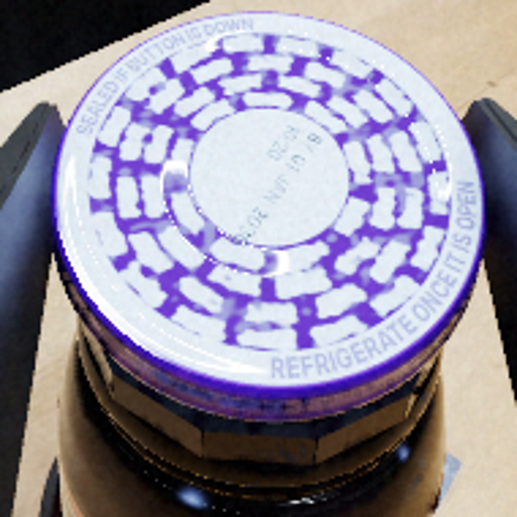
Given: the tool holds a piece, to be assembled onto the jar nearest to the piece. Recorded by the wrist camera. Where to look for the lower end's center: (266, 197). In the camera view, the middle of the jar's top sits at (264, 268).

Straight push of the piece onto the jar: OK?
Not yet. Swing the piece's top 17 deg farther from the camera, pivoting on its lower end. Shift the piece 0.6 mm right. Then slide it straight on.
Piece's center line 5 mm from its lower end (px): (268, 180)
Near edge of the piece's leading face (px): (244, 422)
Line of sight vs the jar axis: 43 deg
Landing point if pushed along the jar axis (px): (260, 266)
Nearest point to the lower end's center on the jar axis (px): (270, 199)
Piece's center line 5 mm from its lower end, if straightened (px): (268, 173)
